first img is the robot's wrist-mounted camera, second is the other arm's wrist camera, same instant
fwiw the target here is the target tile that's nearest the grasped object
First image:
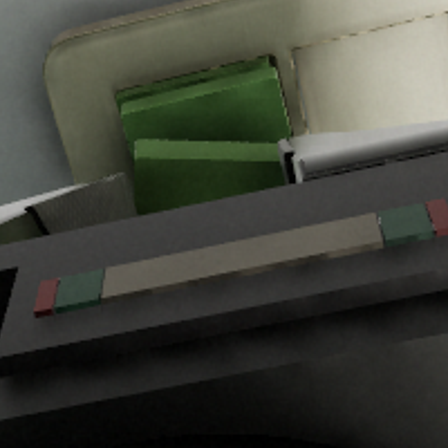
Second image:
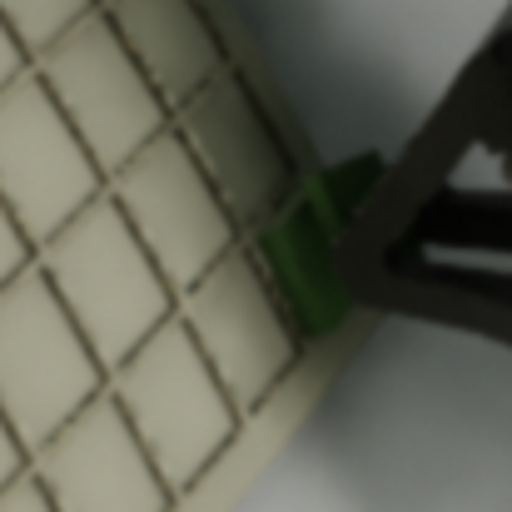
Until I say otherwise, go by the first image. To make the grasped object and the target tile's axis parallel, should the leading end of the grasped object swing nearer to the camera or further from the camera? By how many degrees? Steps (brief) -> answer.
If it were straight, the grasped object would be seen about 25° from end-on
It's seen about 33° from end-on
Its back end leans 33 - 25 = 8° further from the camera, so its leading end points nearer to the camera
Answer: Further, 8°
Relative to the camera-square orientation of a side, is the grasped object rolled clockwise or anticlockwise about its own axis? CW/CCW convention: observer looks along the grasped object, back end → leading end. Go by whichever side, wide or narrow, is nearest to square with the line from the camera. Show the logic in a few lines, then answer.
Across its leading end, its midline runs from (133, 209) to (297, 214)
Square to the camera, that would run from (134, 216) to (298, 207)
So it's rolled about 5° clockwise
Answer: Clockwise
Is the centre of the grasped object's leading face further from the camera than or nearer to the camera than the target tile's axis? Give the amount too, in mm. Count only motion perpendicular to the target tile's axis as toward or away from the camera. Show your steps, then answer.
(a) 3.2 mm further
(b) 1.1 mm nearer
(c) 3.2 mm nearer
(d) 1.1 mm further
The first image: leading end at (215, 212), target tile at (217, 167)
The second image: leading end at (357, 225), target tile at (331, 251)
Let g be the gap along the axis, d the offset away from the first image's camera, and s the offset to the right in the first image
s ≈ -0.6 mm
In the first image it looks 6.7 mm out along the axis: 0.39 g + 0.92 d = 6.7
In the second image it looks 7.8 mm out along the axis: 0.79 g - 0.08 d - 0.61 s = 7.8
Solving: g = 9.7 mm, d = 3.2 mm
Answer: a
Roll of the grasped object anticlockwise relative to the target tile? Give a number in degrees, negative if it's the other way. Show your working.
Across its leading end, its midline runs from (133, 209) to (297, 214)
Matched to the target tile, that would run from (136, 229) to (296, 194)
So it's rolled about 17° clockwise
Answer: -17
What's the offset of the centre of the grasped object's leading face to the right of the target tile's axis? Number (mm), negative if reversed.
-0.6
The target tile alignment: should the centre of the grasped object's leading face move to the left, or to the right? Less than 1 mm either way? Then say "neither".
neither
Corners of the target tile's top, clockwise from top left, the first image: (118, 114), (277, 75), (312, 219), (160, 254)
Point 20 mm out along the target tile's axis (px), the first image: (220, 222)
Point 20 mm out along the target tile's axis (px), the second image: (396, 228)
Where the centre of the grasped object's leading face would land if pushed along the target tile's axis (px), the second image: (326, 236)
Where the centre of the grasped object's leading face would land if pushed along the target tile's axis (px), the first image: (214, 186)
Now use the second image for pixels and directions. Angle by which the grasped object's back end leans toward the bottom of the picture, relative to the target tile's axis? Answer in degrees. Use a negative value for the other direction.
-8
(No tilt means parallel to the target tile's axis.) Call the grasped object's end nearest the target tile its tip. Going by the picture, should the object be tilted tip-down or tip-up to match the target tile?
tip-up
